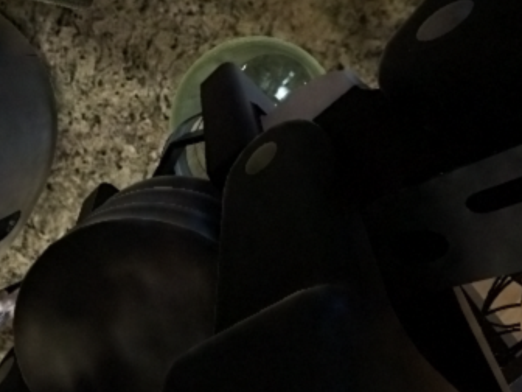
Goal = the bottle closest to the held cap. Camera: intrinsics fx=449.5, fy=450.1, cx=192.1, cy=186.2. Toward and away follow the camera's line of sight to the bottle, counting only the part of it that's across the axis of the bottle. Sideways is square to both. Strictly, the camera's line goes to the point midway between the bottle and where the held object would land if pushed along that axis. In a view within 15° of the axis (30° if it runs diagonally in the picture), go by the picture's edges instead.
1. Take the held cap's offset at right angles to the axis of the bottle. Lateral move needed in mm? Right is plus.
-4.1 mm
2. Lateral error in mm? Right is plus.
4.1 mm
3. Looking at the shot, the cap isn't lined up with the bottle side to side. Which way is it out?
Right
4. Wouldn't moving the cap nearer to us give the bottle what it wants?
Yes
